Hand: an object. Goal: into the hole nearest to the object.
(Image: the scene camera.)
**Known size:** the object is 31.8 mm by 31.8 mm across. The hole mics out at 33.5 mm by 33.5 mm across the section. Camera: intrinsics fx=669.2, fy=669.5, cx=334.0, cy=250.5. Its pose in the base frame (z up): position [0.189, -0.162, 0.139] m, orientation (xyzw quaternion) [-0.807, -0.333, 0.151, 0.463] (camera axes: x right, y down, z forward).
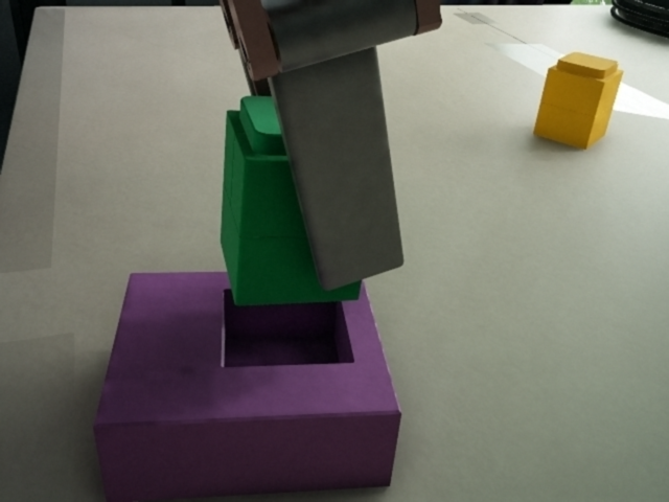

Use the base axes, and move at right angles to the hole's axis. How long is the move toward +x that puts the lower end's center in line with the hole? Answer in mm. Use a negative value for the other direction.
4.6
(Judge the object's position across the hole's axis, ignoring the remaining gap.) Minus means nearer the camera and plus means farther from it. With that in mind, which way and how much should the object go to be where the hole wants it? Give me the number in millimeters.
-6.4 mm
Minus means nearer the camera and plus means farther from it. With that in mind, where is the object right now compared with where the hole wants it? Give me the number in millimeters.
+6.4 mm
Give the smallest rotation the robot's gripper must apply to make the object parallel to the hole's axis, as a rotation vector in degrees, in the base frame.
[4, -1, 0]
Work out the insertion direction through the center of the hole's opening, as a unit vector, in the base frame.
[0.00, 0.00, -1.00]
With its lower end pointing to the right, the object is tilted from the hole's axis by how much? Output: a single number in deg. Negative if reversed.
-4
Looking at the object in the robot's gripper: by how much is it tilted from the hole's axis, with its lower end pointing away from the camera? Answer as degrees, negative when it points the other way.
-2
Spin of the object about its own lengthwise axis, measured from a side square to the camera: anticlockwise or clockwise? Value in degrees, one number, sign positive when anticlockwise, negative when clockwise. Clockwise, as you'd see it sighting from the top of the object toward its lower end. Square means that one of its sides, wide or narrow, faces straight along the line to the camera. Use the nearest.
15
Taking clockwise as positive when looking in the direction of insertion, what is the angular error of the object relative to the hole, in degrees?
-8°
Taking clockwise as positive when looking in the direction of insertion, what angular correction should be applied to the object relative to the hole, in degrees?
8°
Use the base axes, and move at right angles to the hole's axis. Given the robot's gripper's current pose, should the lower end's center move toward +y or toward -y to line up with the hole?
-y
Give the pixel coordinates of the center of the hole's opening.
[284, 323]
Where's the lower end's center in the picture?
[286, 269]
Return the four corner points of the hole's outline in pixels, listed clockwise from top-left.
[223, 289], [338, 286], [354, 362], [220, 367]
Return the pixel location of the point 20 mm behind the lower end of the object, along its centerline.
[293, 202]
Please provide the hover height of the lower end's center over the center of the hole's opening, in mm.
13.4 mm
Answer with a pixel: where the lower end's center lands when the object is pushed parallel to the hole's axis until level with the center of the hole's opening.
[285, 309]
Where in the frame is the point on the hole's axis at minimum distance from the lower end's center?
[286, 282]
